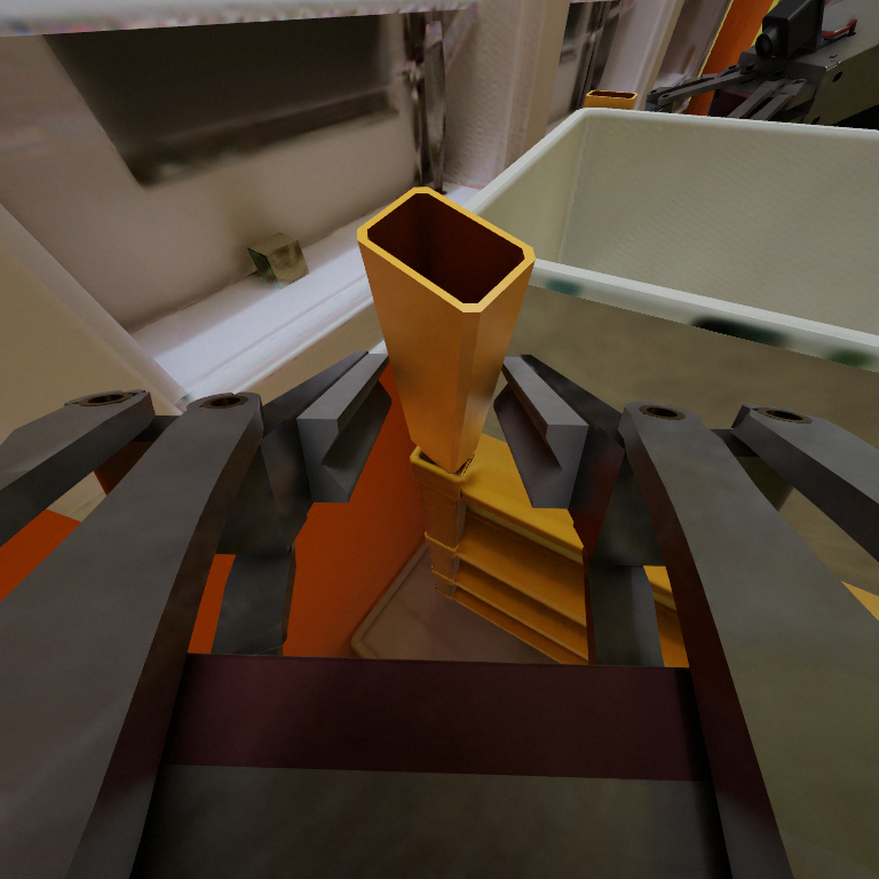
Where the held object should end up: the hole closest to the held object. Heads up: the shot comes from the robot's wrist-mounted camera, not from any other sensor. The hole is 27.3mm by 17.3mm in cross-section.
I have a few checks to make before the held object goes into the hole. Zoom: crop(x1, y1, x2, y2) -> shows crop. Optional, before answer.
crop(350, 270, 580, 500)
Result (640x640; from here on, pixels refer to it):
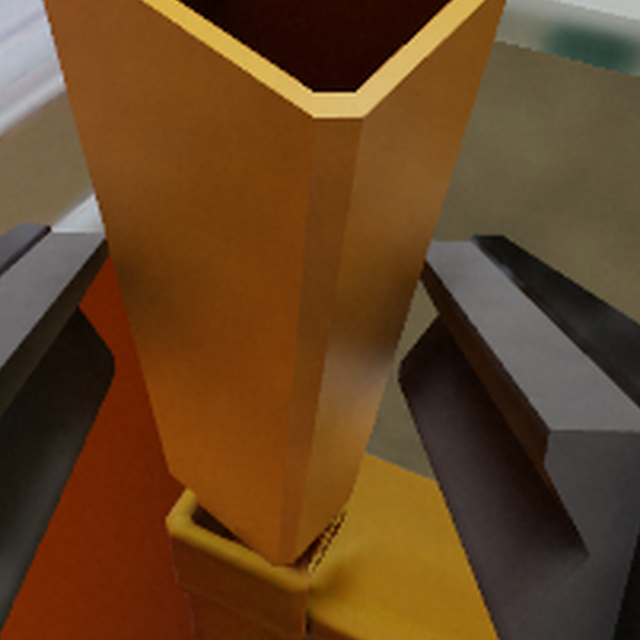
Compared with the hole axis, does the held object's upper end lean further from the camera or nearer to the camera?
nearer
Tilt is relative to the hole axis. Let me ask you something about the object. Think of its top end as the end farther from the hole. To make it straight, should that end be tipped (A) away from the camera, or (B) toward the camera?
A
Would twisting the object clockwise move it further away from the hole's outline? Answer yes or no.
Yes
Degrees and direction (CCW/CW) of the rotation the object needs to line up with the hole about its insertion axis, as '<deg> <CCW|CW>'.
13 CCW
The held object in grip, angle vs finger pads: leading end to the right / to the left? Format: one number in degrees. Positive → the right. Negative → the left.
1
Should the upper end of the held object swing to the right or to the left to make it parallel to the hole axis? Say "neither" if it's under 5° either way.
neither
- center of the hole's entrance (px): (256, 516)
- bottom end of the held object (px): (258, 508)
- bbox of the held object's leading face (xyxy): [191, 448, 325, 571]
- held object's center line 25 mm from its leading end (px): (258, 469)
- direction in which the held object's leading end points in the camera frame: [0.01, 0.35, 0.94]
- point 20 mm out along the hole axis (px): (255, 466)
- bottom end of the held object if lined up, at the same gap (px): (256, 507)
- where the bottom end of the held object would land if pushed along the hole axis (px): (258, 517)
